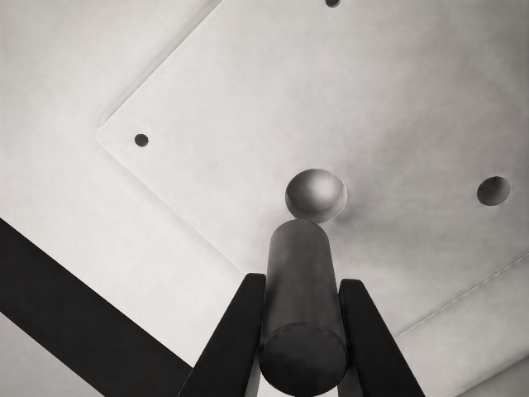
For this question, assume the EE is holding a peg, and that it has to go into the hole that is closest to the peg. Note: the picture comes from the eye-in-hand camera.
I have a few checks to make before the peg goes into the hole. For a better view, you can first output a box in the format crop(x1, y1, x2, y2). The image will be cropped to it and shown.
crop(170, 87, 480, 397)
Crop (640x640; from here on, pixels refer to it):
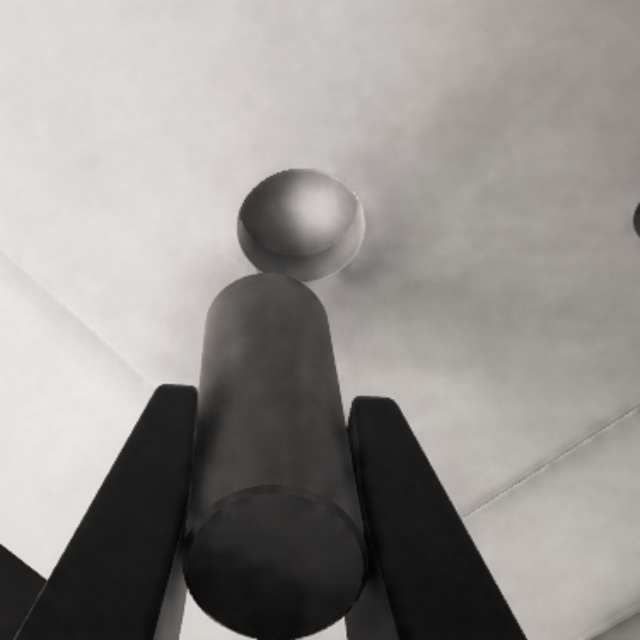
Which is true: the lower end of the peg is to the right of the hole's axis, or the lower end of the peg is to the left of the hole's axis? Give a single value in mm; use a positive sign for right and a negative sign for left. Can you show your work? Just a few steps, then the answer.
Leading end at [266, 329], hole at [300, 227]
Gap along the axis ≈ 13.2 mm
Pushed straight in, it lands at [264, 279]
Its miss has a component of 40.3 px left
Scale that way ≈ 7.23 px/mm
Offset = 40.3 / 7.23 = 5.6 mm
So: -5.6
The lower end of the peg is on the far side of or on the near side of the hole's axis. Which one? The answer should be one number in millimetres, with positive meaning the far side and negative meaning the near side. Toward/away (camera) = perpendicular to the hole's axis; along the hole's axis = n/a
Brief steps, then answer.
Leading end at [266, 329], hole at [300, 227]
Gap along the axis ≈ 13.2 mm
Pushed straight in, it lands at [264, 279]
Its miss has a component of 49.4 px to the far side
Scale that way ≈ 6.39 px/mm
Offset = 49.4 / 6.39 = 7.7 mm
So: 7.7
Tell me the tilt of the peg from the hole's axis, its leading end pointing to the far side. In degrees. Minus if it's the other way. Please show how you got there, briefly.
Leading end at [266, 329]
30 mm back along its center line: [270, 451]
If it were straight, that would be at [273, 480]
The difference has a component of 28.1 px to the near side
At about 7.76 px/mm, that's 28.1 / 7.76 = 3.6 mm
Its rear end leans asin(3.6 / 30) = 7° that way, so its leading end points to the far side
So: 7
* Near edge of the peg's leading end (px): [261, 271]
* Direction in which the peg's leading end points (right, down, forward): [0.05, -0.33, 0.94]
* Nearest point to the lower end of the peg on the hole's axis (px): [306, 273]
